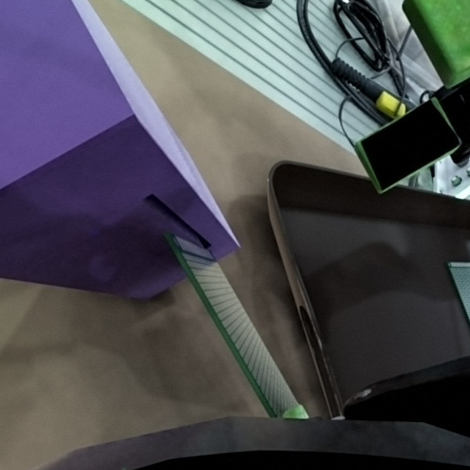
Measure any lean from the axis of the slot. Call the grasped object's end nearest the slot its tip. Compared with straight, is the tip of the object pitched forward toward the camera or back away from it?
The tip is pitched forward toward the camera.
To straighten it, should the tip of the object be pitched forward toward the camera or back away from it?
The tip should be pitched back away from the camera.
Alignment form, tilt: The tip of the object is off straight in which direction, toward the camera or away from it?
The tip is off straight by 5.6° toward the camera.
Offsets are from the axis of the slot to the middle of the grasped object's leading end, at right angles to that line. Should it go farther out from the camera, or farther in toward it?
Farther in toward the camera, 6.1 mm.
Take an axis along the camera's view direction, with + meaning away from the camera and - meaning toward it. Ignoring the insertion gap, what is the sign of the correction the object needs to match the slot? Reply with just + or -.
-
